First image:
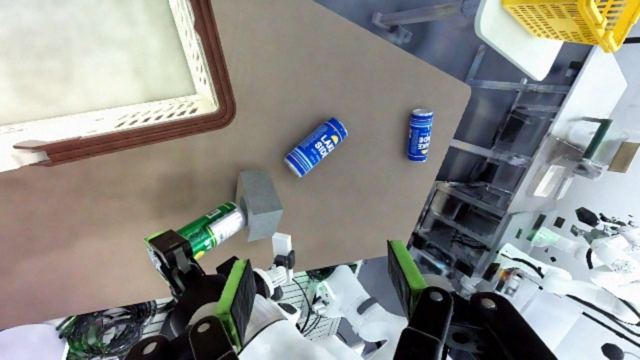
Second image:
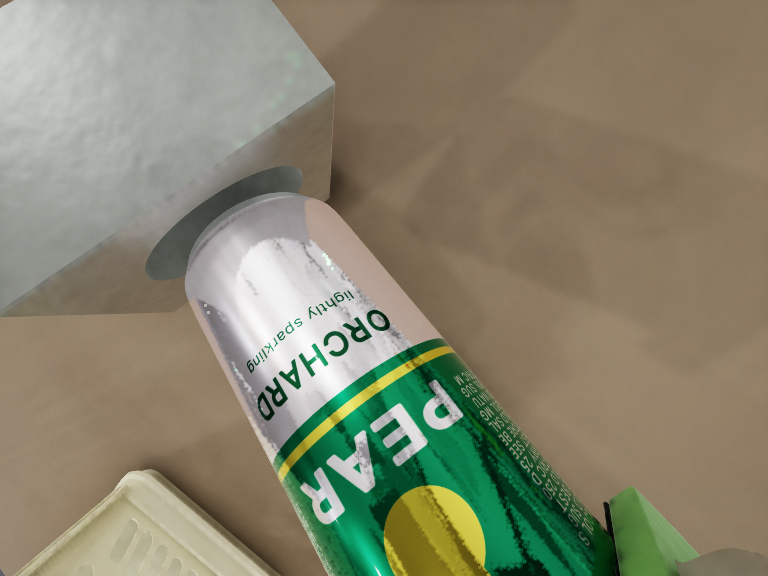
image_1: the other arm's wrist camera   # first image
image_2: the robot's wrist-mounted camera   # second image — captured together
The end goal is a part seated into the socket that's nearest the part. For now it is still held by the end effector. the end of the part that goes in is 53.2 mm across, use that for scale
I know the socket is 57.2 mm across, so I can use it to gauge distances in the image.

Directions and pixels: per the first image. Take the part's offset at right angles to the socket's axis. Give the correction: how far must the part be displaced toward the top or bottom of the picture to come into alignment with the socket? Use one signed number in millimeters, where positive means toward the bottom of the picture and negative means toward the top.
-1.9 mm

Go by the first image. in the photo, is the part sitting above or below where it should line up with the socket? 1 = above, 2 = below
2

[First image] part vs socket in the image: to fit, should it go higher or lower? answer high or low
high

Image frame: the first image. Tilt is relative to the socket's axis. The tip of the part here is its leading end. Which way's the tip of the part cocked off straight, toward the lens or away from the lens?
Away

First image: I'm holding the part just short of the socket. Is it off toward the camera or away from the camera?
It's off away from the camera.

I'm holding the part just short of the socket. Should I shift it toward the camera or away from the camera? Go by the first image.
I should shift it toward the camera.

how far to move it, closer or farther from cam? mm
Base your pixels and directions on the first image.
closer, 2.0 mm

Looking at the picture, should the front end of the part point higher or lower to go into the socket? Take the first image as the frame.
lower

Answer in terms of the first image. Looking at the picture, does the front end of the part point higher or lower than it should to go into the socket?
higher
